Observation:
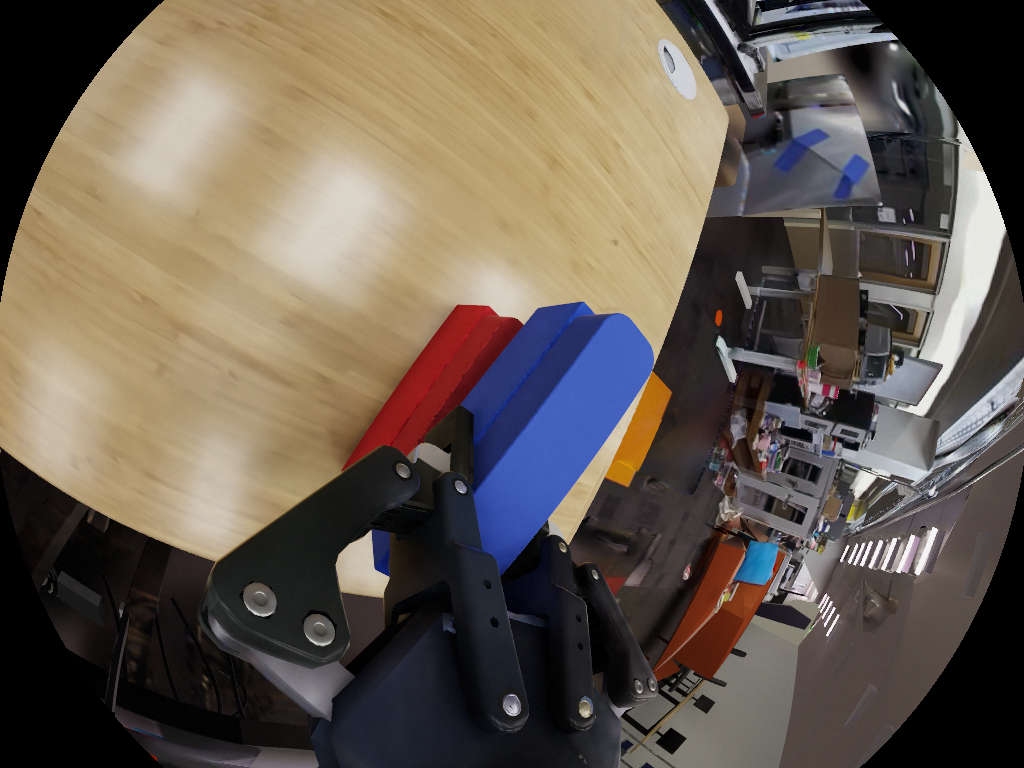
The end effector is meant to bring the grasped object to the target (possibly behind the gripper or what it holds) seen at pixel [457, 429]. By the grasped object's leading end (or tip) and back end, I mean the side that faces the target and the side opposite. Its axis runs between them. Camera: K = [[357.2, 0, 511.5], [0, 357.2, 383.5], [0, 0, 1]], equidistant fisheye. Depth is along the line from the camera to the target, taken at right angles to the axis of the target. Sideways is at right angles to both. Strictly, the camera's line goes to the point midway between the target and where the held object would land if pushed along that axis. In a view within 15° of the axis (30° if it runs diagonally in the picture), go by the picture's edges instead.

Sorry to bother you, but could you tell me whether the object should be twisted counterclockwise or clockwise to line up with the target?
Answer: Counterclockwise

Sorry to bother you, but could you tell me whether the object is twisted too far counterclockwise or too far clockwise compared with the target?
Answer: Clockwise

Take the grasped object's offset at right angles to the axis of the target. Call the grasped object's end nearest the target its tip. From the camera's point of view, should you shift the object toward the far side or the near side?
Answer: The near side

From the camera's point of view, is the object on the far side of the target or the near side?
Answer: The far side

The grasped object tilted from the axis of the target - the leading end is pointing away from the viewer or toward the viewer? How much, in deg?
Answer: 13° away

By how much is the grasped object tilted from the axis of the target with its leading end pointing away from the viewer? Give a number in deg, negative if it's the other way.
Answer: 13

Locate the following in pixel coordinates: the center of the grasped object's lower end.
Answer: [478, 434]

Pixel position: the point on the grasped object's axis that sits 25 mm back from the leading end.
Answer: [497, 450]

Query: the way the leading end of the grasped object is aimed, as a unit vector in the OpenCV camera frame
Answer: [-0.38, -0.12, 0.92]

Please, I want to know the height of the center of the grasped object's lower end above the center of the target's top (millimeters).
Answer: 13

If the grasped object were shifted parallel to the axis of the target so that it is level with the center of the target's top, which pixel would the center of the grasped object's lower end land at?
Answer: [465, 425]

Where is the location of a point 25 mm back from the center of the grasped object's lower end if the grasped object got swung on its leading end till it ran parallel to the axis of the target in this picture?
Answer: [509, 454]

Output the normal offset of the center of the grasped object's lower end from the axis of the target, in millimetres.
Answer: 5
